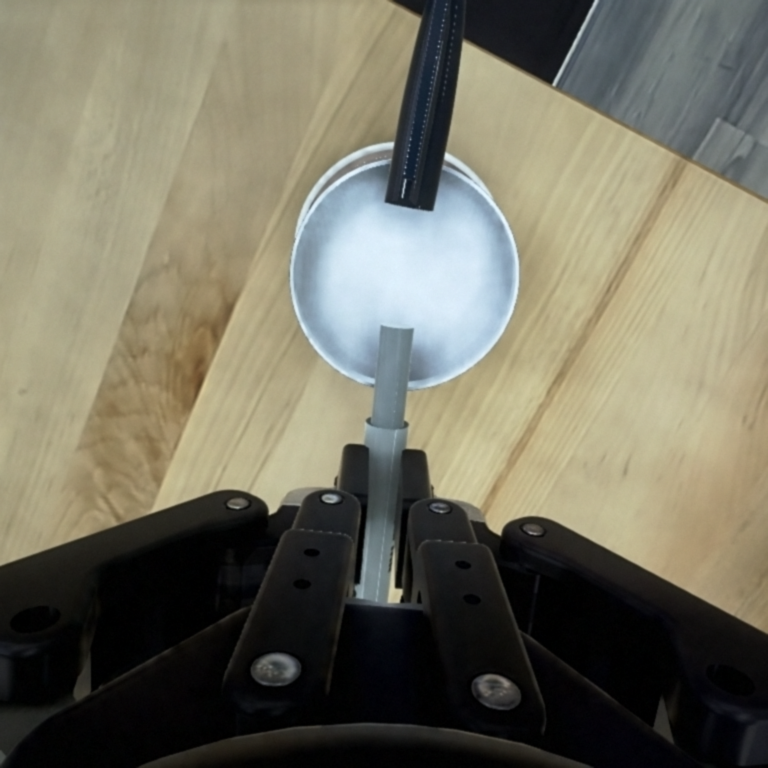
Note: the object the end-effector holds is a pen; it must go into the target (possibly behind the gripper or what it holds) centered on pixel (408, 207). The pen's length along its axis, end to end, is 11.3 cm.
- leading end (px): x=397, y=325
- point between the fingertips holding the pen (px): x=381, y=479
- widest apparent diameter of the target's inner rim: 42 px
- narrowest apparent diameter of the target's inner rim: 0 px
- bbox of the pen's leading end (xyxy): [380, 322, 414, 328]
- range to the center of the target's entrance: 16.2 cm
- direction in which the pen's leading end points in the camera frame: [0.10, -0.97, -0.24]
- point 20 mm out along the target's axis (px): x=393, y=287
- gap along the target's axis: 29.7 mm
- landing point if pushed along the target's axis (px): x=419, y=209

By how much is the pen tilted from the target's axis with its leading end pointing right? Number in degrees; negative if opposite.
-5

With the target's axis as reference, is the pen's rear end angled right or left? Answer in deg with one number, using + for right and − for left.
5

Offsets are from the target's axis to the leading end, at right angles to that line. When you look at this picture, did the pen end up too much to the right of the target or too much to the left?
right

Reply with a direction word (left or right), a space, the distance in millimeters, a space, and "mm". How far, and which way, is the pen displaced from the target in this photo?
right 2.7 mm

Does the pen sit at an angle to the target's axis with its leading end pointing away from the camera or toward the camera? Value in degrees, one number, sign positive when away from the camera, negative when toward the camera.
2
